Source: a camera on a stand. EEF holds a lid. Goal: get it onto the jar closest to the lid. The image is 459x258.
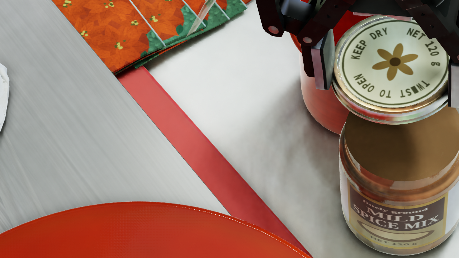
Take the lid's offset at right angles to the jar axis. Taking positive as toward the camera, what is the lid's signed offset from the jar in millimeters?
-20.0 mm

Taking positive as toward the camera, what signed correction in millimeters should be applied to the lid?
+20.0 mm

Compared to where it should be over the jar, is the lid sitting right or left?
left

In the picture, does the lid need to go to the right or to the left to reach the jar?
It needs to go to the right.

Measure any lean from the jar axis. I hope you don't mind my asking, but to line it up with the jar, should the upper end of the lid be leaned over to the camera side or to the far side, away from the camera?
Camera side

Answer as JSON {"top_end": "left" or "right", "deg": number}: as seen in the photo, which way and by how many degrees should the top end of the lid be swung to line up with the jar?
{"top_end": "right", "deg": 3}

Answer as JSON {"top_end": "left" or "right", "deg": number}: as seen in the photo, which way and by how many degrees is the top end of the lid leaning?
{"top_end": "left", "deg": 3}
